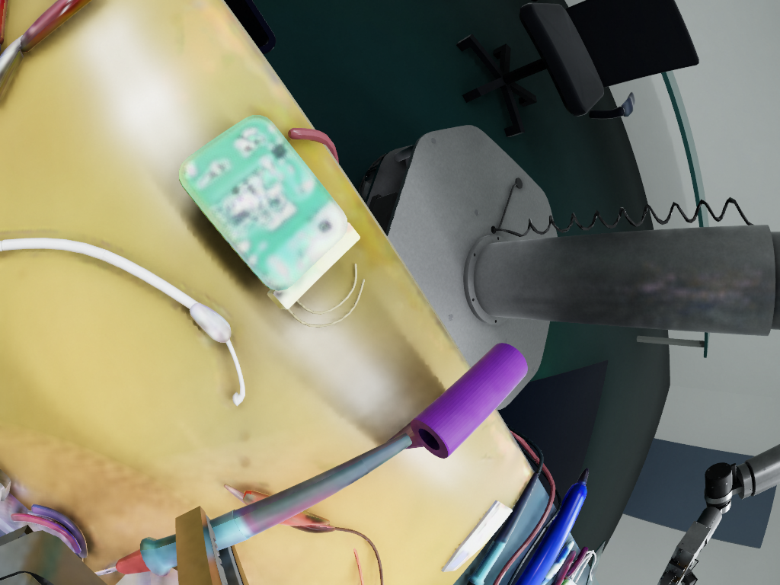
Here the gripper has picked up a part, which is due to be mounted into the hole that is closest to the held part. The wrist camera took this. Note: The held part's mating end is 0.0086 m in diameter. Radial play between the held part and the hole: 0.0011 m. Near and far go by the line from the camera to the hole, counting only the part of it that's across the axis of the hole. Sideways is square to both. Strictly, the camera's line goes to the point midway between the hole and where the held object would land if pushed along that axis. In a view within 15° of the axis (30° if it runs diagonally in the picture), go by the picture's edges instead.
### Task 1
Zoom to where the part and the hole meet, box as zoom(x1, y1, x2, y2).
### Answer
zoom(340, 360, 480, 500)
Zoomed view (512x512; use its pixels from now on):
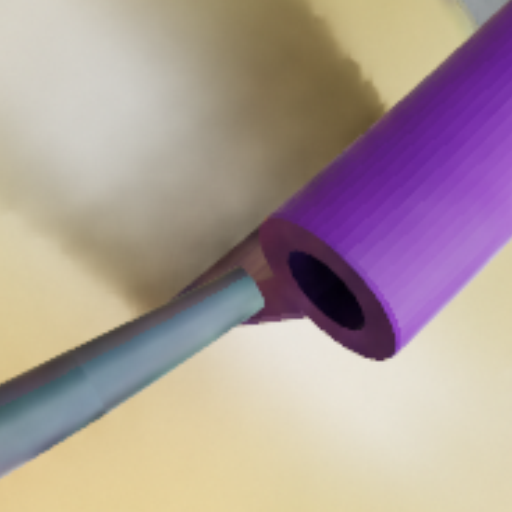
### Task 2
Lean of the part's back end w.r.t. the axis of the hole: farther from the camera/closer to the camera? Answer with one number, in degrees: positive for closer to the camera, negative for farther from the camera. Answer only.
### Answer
-6
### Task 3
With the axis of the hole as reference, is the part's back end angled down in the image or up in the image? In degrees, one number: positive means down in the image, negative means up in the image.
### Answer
-9
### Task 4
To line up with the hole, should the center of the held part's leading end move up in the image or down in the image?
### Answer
down
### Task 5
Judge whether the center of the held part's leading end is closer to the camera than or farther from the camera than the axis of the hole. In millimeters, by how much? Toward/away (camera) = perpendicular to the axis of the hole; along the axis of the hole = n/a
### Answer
farther, 4.8 mm
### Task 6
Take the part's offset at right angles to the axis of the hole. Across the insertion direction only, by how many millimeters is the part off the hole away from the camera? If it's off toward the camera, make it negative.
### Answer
+4.8 mm
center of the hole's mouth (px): (325, 291)
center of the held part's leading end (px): (251, 286)
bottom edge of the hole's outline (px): (361, 329)
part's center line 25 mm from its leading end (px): (44, 405)
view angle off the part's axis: 78 deg
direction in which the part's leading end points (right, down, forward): [0.85, -0.39, 0.36]
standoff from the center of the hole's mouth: 4.1 mm
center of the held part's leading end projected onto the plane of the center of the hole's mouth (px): (278, 263)
